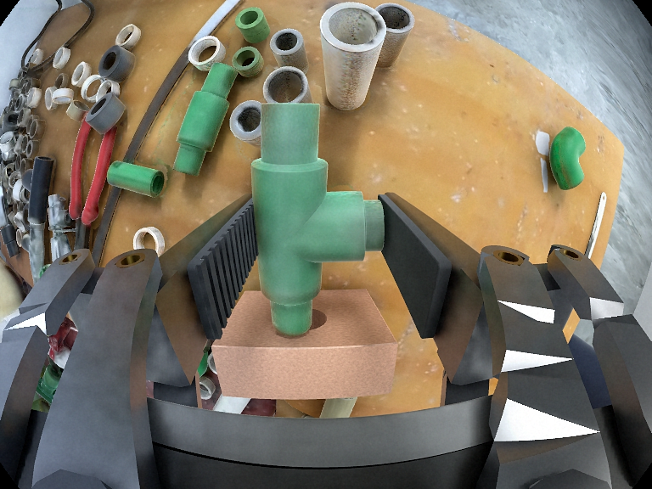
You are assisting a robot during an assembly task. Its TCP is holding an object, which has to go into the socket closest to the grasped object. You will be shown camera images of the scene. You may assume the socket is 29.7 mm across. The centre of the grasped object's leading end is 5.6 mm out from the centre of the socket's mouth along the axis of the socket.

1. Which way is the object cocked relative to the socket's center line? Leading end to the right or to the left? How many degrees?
0°

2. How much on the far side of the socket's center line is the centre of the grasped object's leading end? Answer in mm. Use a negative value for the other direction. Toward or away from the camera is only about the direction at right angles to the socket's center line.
-14.9

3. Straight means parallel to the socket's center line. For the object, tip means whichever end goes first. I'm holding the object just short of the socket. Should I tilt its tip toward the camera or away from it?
Toward the camera.

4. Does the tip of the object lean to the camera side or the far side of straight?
It leans to the far side, by 20°.

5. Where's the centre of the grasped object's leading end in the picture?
x=292, y=322

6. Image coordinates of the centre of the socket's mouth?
x=300, y=318

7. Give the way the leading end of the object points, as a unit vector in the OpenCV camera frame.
[-0.04, 0.86, 0.50]

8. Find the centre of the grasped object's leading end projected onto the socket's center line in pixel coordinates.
x=300, y=309

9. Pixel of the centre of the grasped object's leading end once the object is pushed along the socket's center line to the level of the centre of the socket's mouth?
x=292, y=331
